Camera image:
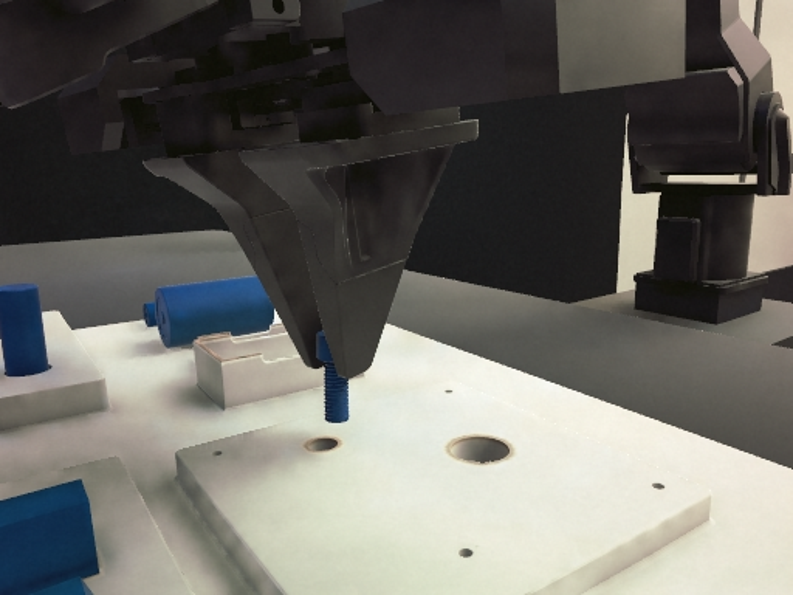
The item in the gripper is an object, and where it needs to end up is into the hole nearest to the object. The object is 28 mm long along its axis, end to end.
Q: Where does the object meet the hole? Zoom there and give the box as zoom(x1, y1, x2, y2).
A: zoom(250, 310, 410, 470)
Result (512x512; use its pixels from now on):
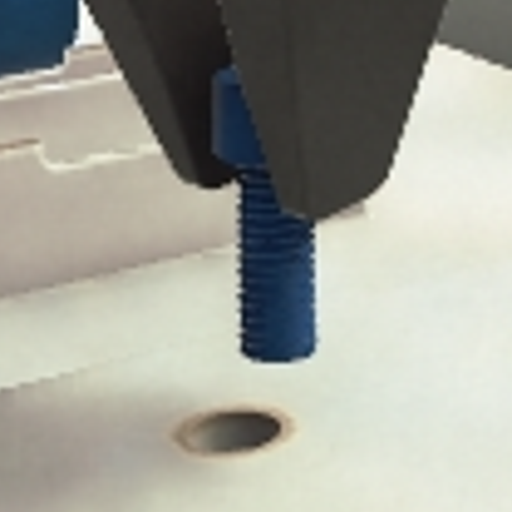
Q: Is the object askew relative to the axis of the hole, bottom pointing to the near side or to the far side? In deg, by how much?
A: 2° to the near side
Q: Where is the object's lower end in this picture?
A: [278, 351]
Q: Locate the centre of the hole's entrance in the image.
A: [234, 430]
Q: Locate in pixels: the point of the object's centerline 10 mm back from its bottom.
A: [278, 254]
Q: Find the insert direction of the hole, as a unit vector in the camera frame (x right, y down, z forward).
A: [0.02, 0.98, 0.21]
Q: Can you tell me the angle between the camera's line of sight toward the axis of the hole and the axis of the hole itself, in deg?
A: 65
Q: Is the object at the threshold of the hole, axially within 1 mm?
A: No
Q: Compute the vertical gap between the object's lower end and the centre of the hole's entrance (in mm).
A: 7.5
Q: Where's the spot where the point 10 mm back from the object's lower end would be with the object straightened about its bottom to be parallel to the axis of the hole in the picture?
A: [274, 255]
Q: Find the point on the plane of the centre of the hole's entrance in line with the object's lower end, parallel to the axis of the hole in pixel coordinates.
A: [281, 422]
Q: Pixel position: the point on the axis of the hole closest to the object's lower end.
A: [231, 359]
